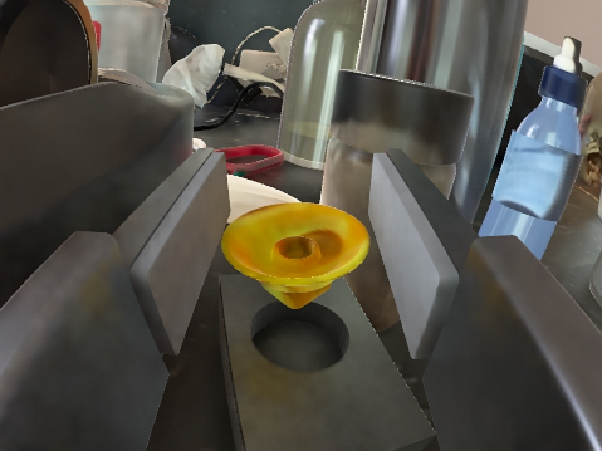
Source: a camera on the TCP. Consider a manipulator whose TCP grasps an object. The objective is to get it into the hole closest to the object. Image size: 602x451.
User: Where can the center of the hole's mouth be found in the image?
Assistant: (300, 331)
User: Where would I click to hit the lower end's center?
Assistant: (296, 286)
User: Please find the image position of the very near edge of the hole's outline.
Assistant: (293, 370)
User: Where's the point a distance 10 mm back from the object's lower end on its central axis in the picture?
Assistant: (296, 257)
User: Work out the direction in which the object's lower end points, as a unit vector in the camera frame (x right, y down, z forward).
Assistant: [-0.01, 0.91, 0.41]
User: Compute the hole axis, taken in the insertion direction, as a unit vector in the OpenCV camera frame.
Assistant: [-0.14, 0.91, 0.38]
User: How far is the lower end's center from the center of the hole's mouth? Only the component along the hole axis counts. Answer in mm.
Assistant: 14 mm
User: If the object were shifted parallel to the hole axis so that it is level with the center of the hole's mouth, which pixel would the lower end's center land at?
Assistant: (290, 322)
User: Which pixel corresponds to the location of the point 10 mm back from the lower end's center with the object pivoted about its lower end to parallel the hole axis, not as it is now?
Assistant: (301, 257)
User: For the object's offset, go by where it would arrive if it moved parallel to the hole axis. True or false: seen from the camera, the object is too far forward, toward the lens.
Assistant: False
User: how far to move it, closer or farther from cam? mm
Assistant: closer, 3 mm
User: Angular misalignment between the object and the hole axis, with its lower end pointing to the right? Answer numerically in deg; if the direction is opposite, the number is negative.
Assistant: 7.7
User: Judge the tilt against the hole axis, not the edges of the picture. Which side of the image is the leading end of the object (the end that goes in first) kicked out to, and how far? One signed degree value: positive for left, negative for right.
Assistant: -7.7°
